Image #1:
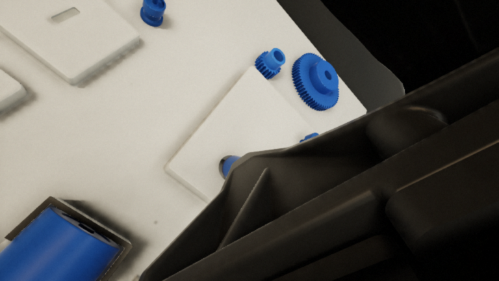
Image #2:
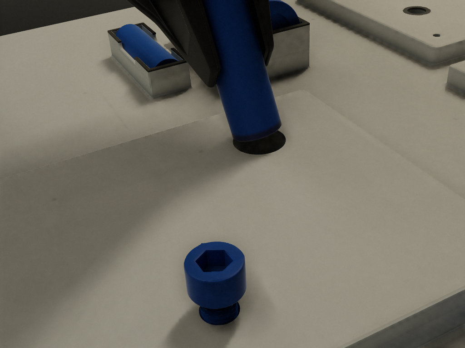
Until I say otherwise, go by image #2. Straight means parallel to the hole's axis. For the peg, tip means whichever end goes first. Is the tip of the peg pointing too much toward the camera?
Yes
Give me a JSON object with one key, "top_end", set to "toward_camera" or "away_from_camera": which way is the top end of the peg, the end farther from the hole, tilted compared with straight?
{"top_end": "away_from_camera"}
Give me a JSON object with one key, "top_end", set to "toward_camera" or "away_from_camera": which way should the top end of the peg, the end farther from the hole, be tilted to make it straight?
{"top_end": "toward_camera"}
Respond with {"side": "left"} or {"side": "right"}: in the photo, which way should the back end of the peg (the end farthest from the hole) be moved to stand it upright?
{"side": "right"}
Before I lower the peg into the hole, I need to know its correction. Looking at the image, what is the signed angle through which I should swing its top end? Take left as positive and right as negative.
-13°
